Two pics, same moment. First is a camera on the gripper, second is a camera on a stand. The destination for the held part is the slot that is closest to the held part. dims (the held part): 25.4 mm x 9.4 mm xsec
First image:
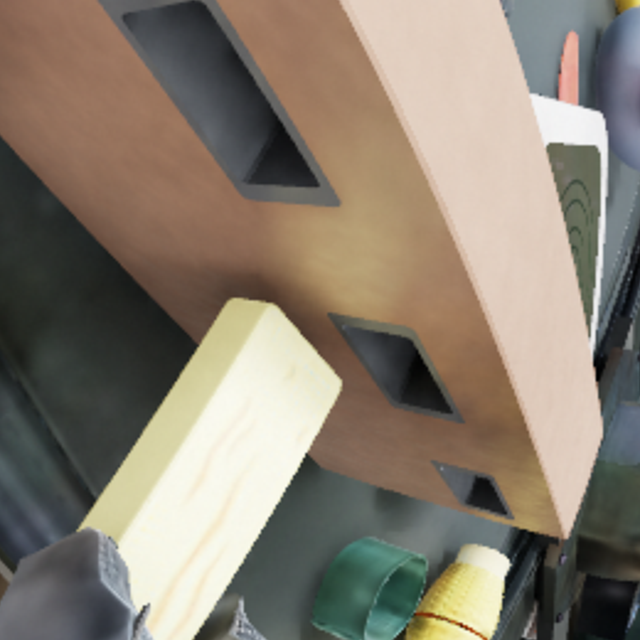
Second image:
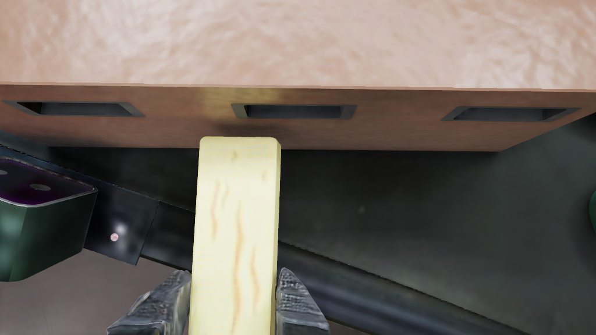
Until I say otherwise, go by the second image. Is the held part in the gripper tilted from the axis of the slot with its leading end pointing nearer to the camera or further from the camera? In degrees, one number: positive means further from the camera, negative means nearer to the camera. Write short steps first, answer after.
If it were straight, the held part would be seen about 78° from end-on
It's seen about 79° from end-on
Its rear end leans 79 - 78 = 1° further from the camera, so its leading end points nearer to the camera
=> -1
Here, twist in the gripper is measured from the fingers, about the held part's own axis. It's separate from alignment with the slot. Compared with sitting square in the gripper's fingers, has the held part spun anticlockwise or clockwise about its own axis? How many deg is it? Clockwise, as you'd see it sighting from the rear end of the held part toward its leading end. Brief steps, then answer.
Across its leading end, its midline runs from (204, 138) to (279, 139)
Square in the fingers, that would run from (202, 137) to (279, 140)
So it's rolled about 8° anticlockwise
=> 8 degrees anticlockwise
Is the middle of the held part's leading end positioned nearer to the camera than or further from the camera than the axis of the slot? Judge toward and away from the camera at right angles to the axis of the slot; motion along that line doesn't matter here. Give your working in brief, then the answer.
The second image: leading end at (241, 139), slot at (294, 111)
The first image: leading end at (290, 340), slot at (401, 373)
Let g be the gap along the axis, d the offset away from the second image's camera, and s the offset to the right in the second image
s ≈ -16.3 mm
In the second image it looks 9.0 mm out along the axis: 0.96 g + 0.27 d + 0.02 s = 9.0
In the first image it looks -19.1 mm across the axis (right is positive): -0.91 d + 0.41 s = -19.1
Solving: g = 5.9 mm, d = 13.6 mm
=> Further
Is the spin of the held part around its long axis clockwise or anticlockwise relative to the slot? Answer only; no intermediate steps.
Anticlockwise
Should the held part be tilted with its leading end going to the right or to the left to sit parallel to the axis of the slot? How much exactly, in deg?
1 degree left
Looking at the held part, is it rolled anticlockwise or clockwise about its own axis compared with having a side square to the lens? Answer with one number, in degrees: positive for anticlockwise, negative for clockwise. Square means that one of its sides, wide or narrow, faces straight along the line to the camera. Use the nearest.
+13
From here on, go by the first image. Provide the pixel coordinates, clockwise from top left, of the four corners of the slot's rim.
(340, 324), (410, 337), (454, 415), (394, 401)
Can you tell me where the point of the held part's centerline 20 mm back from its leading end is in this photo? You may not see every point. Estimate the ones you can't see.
(230, 442)
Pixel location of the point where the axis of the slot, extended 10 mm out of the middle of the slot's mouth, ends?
(378, 422)
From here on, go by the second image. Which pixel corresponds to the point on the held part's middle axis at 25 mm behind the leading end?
(237, 215)
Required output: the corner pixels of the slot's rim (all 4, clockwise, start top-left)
(243, 104), (344, 106), (339, 118), (247, 117)
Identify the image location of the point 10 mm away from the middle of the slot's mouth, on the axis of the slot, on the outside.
(293, 144)
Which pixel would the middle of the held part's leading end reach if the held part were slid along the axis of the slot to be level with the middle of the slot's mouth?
(242, 121)
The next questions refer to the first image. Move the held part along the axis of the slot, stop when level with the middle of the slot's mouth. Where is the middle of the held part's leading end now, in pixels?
(306, 311)
